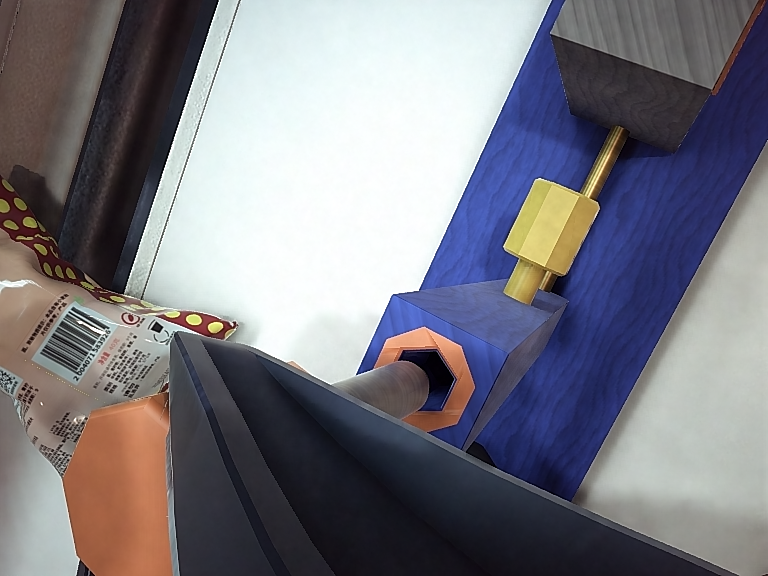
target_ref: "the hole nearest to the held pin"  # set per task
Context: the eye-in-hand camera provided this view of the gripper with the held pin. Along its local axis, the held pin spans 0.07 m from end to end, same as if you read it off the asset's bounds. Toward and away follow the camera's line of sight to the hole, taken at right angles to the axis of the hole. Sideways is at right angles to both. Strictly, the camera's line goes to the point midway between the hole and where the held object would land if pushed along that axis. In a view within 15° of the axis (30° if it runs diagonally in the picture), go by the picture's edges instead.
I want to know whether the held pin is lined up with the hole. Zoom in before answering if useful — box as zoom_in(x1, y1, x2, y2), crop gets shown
zoom_in(340, 330, 470, 460)
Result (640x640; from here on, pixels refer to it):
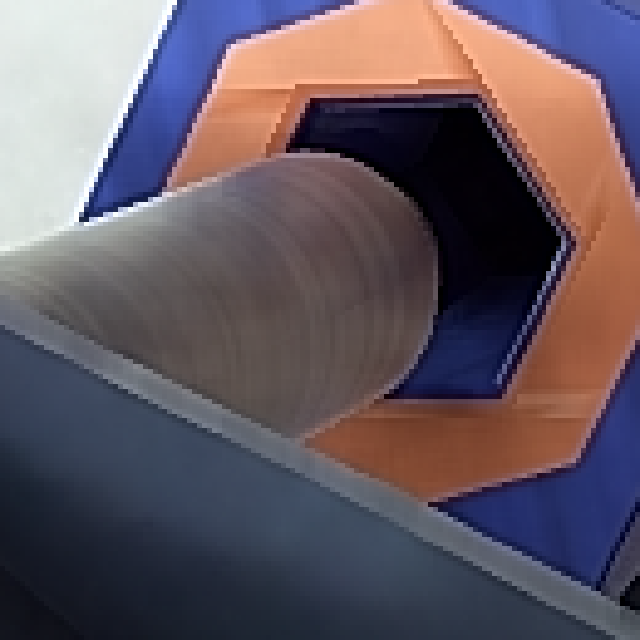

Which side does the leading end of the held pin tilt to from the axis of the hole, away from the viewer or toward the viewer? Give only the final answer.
Toward

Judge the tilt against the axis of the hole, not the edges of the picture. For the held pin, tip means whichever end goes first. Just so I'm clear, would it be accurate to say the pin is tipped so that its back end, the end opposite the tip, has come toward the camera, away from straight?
No
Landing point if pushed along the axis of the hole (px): (381, 248)

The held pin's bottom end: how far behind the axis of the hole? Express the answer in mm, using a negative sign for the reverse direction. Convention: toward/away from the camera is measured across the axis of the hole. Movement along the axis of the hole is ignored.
0.7

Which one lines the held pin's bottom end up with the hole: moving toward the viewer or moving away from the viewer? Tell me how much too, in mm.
Toward, 0.7 mm
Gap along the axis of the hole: 2.3 mm

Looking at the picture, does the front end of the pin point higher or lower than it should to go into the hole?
lower
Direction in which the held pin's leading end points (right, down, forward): [0.42, -0.03, 0.91]
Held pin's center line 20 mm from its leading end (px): (141, 359)
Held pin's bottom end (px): (364, 258)
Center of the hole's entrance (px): (400, 249)
